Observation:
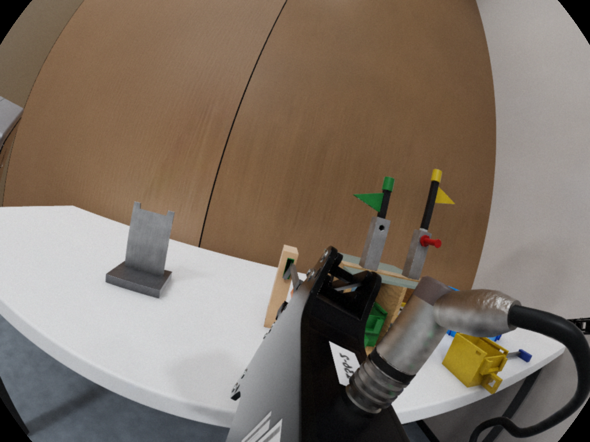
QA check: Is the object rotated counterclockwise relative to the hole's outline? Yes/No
No
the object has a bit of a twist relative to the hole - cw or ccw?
cw
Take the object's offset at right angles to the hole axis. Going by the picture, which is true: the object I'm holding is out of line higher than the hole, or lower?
lower
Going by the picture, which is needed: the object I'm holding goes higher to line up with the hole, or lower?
higher
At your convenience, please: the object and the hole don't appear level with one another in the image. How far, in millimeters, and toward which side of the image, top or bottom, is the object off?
Toward the bottom, 2.2 mm
